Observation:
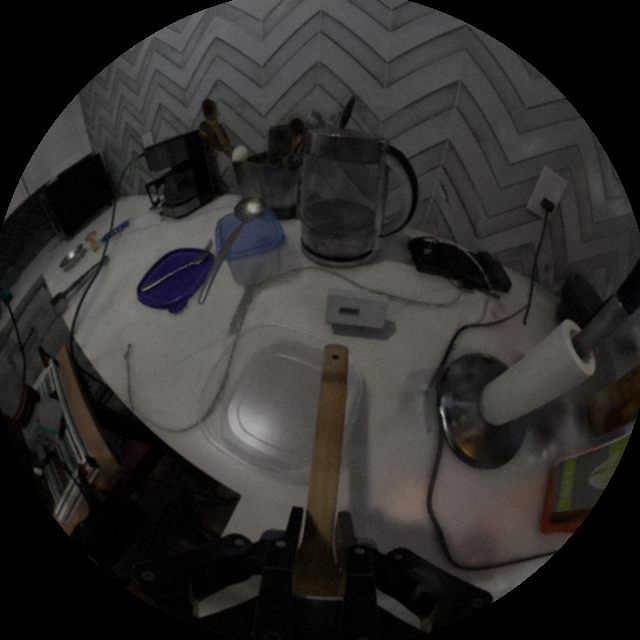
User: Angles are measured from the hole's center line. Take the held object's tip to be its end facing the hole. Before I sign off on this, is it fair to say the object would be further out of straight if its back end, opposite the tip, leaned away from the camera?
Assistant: Yes
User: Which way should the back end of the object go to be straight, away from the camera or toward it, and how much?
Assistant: Toward the camera, 12 degrees.
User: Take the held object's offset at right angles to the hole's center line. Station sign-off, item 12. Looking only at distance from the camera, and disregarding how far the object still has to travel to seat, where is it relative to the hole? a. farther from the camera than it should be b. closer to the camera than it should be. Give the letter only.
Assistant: a
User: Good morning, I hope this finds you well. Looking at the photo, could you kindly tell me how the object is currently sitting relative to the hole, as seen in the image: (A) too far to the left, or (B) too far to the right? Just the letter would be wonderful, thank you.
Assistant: A
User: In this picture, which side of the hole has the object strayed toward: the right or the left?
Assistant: It has strayed toward the left.
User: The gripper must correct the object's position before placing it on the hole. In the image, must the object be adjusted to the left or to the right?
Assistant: To the right
